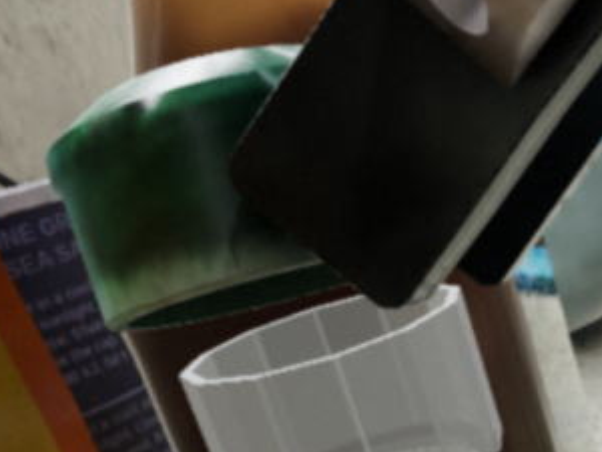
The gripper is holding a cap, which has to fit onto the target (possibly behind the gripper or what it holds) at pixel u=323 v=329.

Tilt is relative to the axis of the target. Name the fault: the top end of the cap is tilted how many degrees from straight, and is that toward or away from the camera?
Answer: 13 degrees away from the camera
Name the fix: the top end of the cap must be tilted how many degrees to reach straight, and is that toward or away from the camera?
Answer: 13 degrees toward the camera
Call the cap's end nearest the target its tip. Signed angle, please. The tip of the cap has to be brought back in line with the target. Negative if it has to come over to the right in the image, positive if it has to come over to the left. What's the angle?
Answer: -2°
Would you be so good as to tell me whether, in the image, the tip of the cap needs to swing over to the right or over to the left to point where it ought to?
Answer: It needs to swing 2° over to the right.
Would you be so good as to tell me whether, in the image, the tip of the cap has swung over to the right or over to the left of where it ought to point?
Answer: It has swung 2° over to the left.
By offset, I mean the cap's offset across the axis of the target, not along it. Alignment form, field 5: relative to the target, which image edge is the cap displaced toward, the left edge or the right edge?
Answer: Left edge
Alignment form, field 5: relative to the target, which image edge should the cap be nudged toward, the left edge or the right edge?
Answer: Right edge
